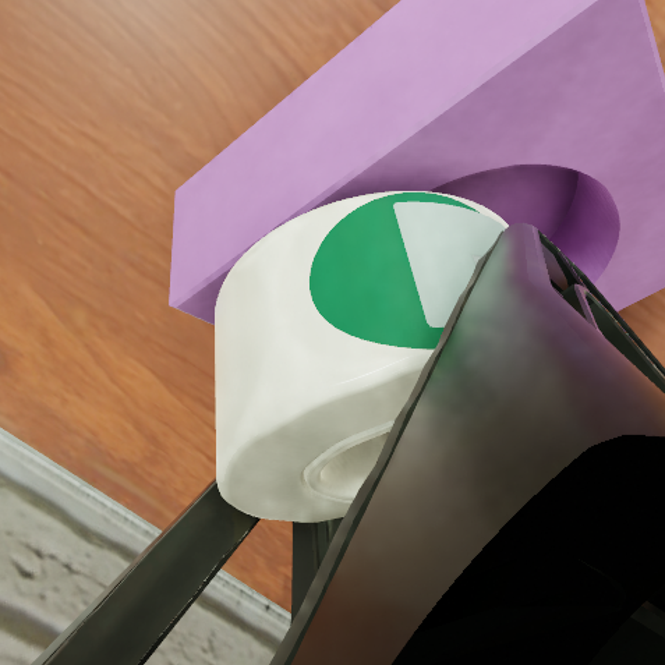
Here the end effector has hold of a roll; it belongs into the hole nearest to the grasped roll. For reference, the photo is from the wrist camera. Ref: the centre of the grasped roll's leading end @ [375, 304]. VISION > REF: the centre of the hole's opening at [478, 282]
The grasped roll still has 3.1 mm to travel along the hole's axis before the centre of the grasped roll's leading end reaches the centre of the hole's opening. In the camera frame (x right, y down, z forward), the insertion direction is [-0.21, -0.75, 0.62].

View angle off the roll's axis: 55°
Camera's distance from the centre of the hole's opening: 10.0 cm
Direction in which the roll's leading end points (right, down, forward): [-0.21, -0.76, 0.62]
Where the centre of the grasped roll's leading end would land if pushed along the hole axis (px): [371, 290]
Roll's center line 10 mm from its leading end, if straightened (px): [387, 352]

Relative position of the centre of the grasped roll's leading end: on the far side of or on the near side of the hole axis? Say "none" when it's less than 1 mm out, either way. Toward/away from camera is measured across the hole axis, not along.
Near side

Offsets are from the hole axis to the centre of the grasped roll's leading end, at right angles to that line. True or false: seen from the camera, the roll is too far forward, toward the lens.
True
